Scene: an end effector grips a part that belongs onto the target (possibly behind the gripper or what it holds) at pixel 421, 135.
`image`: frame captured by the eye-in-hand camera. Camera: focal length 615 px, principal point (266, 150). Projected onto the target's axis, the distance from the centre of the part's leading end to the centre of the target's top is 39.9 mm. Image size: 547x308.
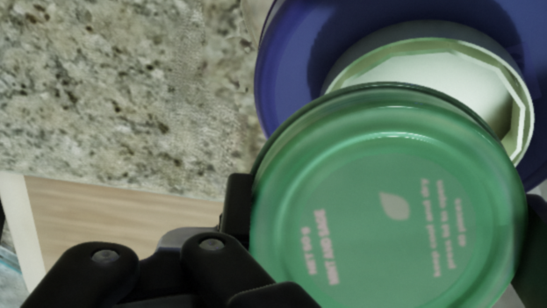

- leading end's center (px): (378, 213)
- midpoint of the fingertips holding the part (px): (375, 205)
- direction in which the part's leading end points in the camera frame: [0.02, -0.33, 0.95]
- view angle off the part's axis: 26 degrees
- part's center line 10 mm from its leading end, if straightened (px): (378, 240)
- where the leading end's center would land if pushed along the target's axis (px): (376, 126)
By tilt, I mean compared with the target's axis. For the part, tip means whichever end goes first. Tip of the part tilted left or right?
Left
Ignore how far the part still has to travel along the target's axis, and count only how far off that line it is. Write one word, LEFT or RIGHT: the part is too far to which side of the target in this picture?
LEFT
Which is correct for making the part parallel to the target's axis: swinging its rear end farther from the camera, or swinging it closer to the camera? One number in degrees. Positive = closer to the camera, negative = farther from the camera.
-18
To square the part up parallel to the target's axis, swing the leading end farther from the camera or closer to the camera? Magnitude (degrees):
closer, 18 degrees
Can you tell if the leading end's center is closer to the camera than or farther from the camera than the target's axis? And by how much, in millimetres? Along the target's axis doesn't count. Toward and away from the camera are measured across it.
closer, 4.5 mm
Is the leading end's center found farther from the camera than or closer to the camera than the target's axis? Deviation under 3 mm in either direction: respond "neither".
closer
